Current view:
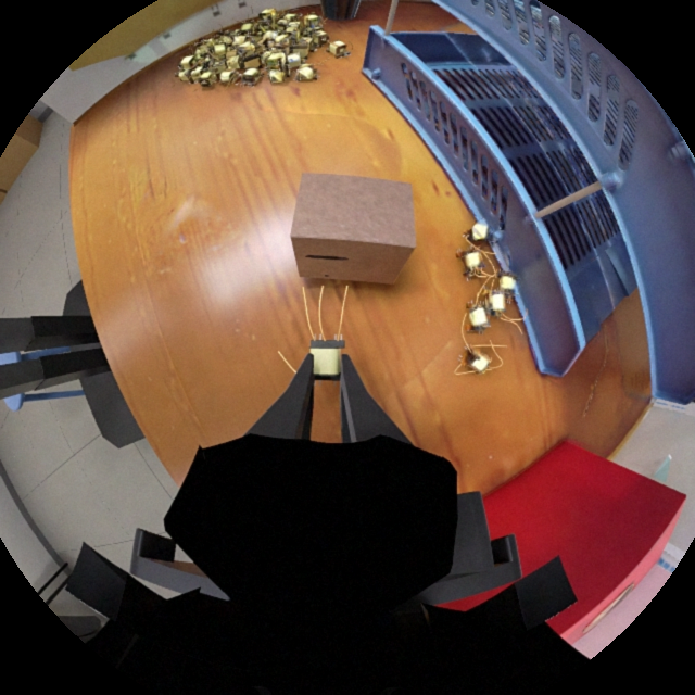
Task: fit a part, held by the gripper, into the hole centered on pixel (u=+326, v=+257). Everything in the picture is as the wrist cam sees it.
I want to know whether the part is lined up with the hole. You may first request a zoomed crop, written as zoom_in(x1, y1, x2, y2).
zoom_in(230, 220, 460, 450)
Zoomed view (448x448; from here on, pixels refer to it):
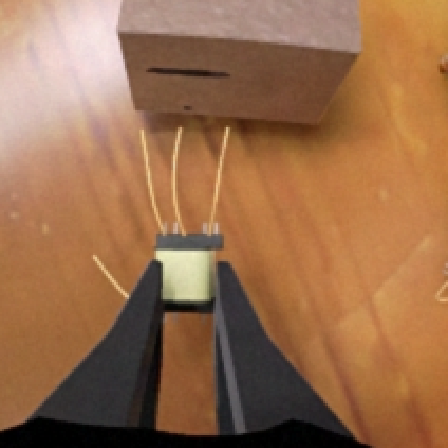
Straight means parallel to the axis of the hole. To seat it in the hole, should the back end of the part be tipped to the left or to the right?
left
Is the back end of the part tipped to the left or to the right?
right
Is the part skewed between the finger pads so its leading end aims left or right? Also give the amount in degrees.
Left, 1°
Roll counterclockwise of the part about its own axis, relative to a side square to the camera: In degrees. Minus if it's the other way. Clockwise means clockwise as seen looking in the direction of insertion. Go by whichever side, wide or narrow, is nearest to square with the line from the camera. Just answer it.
12
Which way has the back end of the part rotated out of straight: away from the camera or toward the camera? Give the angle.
Away from the camera, 9°
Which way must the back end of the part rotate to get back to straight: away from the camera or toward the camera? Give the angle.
Toward the camera, 9°
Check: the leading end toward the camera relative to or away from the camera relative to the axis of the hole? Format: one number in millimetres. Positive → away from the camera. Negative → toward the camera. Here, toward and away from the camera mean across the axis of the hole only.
-9.9
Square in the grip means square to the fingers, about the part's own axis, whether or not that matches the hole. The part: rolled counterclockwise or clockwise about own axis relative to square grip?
Counterclockwise
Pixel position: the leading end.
(184, 127)
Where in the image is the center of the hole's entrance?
(187, 72)
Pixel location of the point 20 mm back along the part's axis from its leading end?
(182, 208)
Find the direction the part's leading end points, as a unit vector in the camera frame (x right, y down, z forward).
[0.01, -1.00, 0.00]
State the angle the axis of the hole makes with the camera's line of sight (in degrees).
62°
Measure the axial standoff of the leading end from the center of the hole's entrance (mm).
20.9 mm
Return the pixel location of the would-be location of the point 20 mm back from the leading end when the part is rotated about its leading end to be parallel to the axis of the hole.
(177, 205)
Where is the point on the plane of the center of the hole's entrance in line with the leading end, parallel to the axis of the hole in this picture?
(190, 55)
